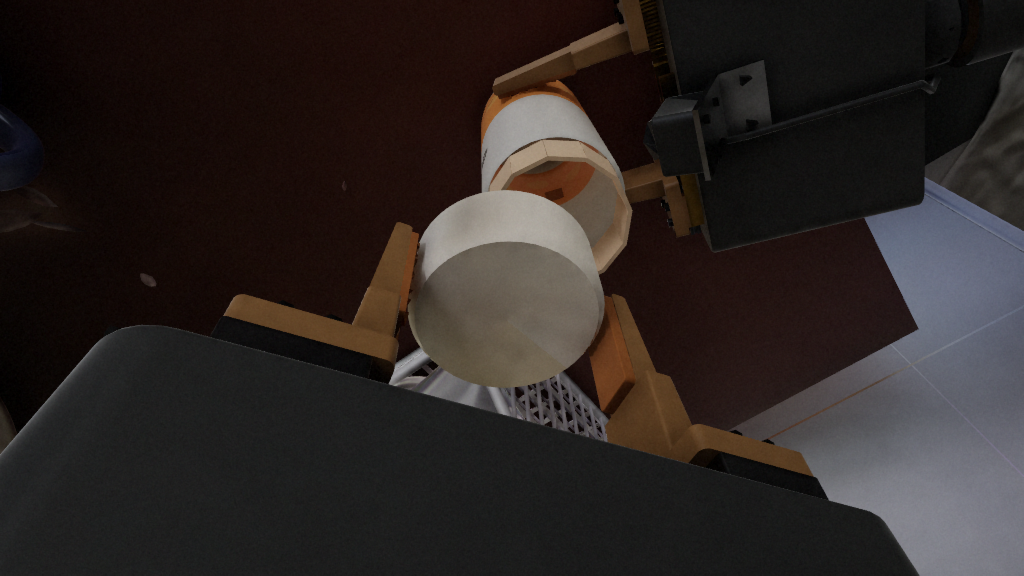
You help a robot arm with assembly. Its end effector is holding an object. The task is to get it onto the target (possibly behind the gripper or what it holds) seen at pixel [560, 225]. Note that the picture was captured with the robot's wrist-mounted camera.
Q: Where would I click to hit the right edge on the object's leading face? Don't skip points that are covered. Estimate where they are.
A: (592, 256)

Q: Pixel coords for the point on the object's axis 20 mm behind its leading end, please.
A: (506, 313)

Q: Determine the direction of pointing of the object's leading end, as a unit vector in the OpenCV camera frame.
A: [-0.04, -0.57, 0.82]

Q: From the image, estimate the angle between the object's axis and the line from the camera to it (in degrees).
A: 34 degrees

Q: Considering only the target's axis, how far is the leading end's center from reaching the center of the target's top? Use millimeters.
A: 28.3 mm

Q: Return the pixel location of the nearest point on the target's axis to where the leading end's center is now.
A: (571, 265)

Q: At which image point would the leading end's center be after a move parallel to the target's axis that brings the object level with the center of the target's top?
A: (501, 230)

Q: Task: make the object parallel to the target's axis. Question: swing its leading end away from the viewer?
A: yes

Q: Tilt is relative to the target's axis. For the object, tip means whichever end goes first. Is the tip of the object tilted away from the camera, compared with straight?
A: No
